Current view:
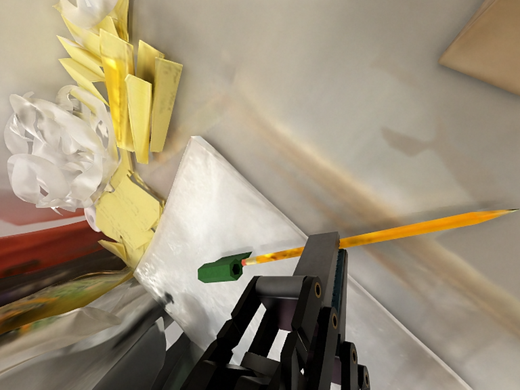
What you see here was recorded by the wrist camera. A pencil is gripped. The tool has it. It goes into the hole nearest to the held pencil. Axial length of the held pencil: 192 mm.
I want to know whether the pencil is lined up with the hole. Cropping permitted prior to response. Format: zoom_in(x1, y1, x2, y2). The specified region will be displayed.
zoom_in(210, 210, 310, 310)
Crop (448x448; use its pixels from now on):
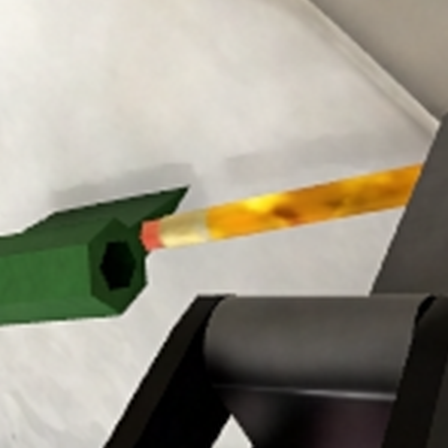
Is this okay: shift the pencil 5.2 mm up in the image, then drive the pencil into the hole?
No. That move goes the wrong way. Tilt the pencil's tail end 6° closer to the camera, pivoting on its leading end. Shift the pencil 5.2 mm down in the image. Then slide it straight in.
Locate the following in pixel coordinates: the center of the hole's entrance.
[118, 265]
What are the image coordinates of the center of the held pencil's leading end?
[146, 236]
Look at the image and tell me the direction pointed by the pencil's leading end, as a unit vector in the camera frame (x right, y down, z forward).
[-0.83, 0.32, 0.45]
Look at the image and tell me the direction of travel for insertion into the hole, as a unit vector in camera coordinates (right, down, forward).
[-0.78, 0.31, 0.54]
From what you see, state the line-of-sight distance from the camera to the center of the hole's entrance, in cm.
21.0 cm
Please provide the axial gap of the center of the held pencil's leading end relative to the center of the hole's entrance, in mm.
9.7 mm
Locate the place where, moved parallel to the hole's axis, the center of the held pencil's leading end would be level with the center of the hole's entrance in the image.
[116, 241]
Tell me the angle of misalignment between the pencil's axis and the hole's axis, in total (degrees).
6°
